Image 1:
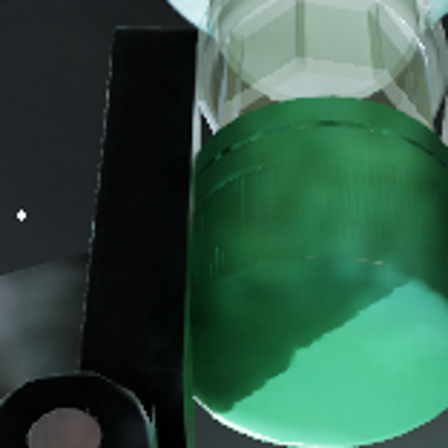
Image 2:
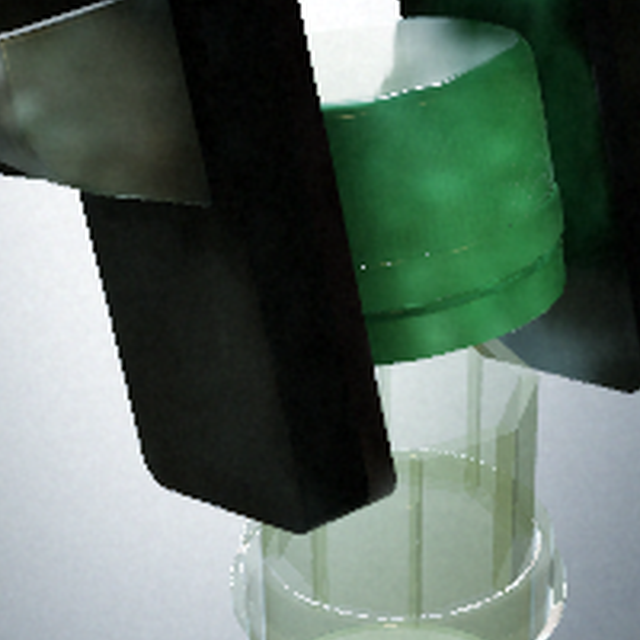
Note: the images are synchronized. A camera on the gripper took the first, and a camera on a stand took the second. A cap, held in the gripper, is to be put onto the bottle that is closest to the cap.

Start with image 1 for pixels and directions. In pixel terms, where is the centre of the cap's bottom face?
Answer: x=322, y=198
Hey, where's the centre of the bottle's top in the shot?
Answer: x=323, y=155
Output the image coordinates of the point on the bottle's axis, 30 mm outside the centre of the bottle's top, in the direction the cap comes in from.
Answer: x=329, y=352
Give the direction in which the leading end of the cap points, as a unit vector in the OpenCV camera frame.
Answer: [-0.03, -0.68, 0.73]
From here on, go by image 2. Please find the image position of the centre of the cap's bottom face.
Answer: x=396, y=305
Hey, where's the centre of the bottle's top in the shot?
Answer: x=399, y=384
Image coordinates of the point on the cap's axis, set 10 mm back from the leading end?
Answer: x=373, y=175
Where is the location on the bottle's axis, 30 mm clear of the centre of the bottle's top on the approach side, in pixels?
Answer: x=401, y=9
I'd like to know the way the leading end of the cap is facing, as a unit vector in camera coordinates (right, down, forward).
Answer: [0.13, 0.92, 0.37]
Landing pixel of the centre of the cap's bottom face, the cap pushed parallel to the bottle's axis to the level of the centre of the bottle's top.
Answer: x=395, y=380
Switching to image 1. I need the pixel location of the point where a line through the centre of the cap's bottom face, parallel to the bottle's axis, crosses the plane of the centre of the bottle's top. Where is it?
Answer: x=321, y=161
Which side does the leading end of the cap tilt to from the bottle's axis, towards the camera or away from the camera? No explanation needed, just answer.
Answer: towards
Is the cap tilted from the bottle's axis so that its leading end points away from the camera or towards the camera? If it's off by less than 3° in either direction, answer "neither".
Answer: towards
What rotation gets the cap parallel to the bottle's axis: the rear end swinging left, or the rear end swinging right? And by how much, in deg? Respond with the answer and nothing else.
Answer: 0°
